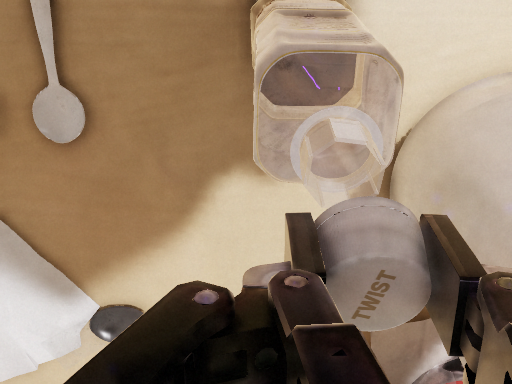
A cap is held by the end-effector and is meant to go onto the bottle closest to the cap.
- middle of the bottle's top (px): (344, 175)
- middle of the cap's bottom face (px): (363, 239)
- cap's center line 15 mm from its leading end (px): (370, 278)
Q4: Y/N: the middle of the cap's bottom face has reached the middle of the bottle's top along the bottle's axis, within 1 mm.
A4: no
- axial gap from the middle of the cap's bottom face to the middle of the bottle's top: 26.6 mm
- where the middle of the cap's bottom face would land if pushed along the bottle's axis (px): (350, 197)
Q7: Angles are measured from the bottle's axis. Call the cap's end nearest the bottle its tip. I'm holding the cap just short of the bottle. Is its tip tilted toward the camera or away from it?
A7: Toward the camera.
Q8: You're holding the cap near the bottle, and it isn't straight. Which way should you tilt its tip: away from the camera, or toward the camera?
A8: away
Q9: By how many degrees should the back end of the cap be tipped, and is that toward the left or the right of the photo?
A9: 4.7°, toward the right.
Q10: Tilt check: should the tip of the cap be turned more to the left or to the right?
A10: left
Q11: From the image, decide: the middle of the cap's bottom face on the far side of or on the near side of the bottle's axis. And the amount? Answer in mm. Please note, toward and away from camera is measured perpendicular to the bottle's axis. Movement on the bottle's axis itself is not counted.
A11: far side, 8.3 mm
